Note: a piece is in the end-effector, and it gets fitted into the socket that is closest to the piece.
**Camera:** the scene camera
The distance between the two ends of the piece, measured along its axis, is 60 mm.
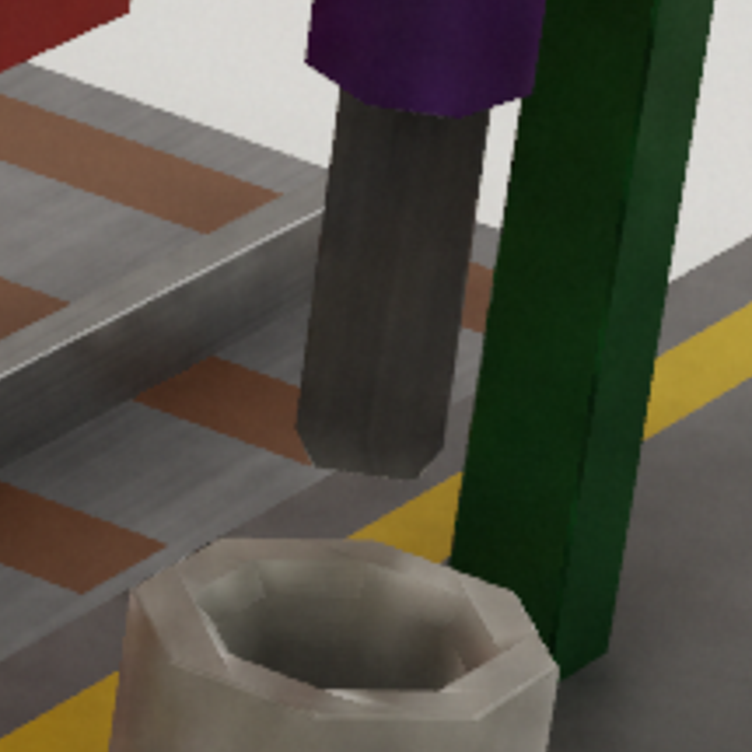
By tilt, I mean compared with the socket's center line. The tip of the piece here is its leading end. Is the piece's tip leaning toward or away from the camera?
It's leaning away from the camera.
